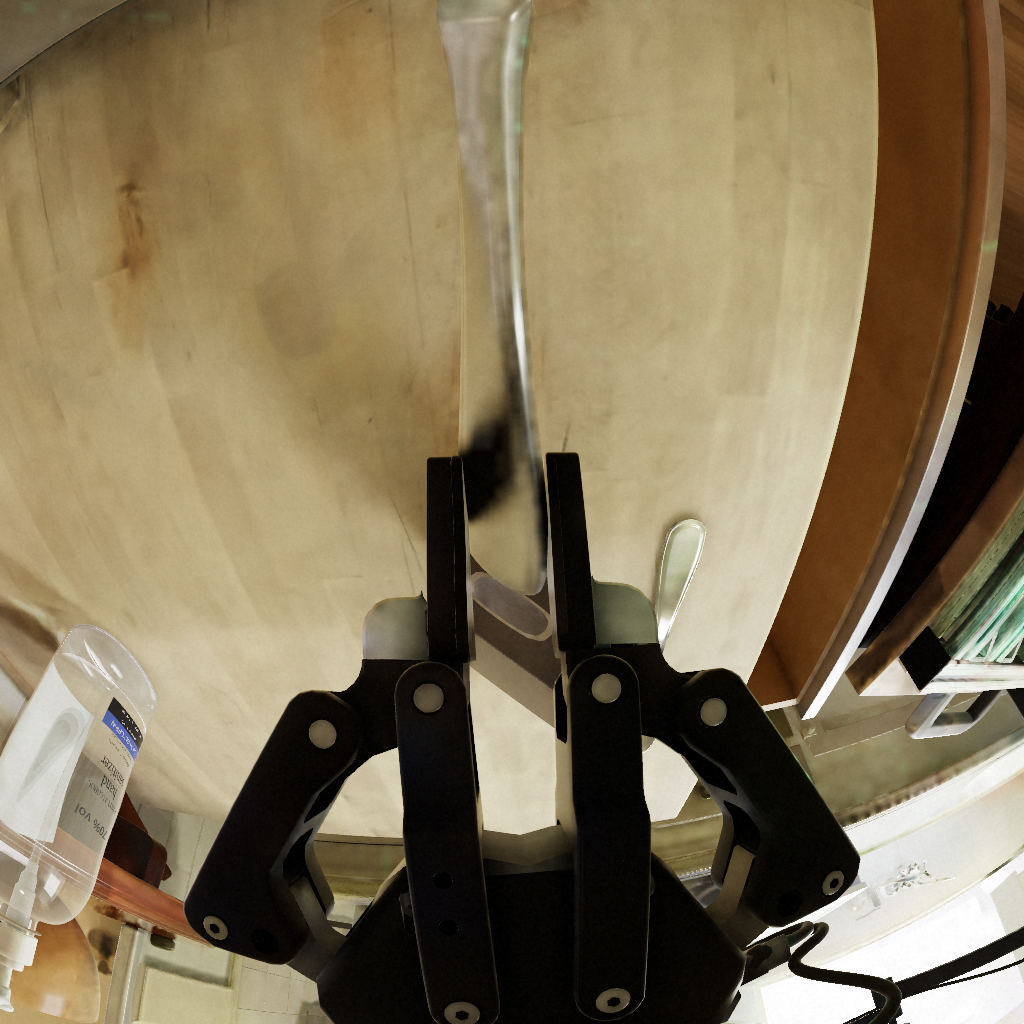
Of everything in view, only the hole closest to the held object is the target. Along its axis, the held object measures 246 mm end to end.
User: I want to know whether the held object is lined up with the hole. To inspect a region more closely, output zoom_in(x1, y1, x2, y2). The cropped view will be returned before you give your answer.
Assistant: zoom_in(170, 300, 640, 770)
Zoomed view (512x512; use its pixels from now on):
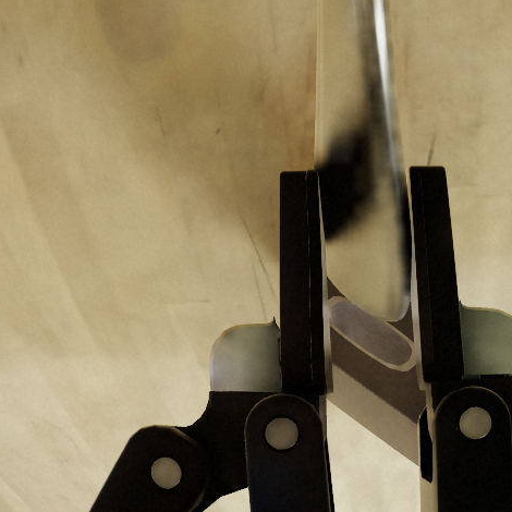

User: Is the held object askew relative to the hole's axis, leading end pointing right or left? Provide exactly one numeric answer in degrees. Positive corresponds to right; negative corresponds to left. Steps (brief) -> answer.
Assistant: Leading end at (365, 303)
50 mm back along its center line: (357, 157)
If it were straight, that would be at (351, 158)
The difference has a component of 6.1 px right
At about 6.28 px/mm, that's 6.1 / 6.28 = 1.0 mm
Its back end leans asin(1.0 / 50) = 1° that way, so its leading end points left
=> -1

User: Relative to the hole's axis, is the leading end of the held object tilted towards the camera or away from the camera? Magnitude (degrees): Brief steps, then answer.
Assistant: If it were straight, the held object would be seen about 27° from end-on
It's seen about 27° from end-on
Its back end leans 27 - 27 = 0°
=> 0°

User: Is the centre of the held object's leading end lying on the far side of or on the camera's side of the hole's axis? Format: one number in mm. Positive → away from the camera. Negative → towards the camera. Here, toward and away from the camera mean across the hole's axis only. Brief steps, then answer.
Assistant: Leading end at (365, 303), hole at (369, 332)
Gap along the axis ≈ 29.6 mm
Pushed straight in, it lands at (370, 351)
Its miss has a component of 18.7 px towards the camera
Scale that way ≈ 3.24 px/mm
Offset = 18.7 / 3.24 = 5.8 mm
=> -5.8

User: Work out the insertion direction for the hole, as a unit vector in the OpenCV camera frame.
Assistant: [0.04, 0.57, 0.82]

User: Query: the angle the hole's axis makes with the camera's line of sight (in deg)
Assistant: 24°

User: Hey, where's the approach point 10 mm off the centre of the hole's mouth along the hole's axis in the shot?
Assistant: (368, 317)

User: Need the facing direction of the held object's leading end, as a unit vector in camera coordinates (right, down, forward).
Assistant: [0.02, 0.57, 0.82]
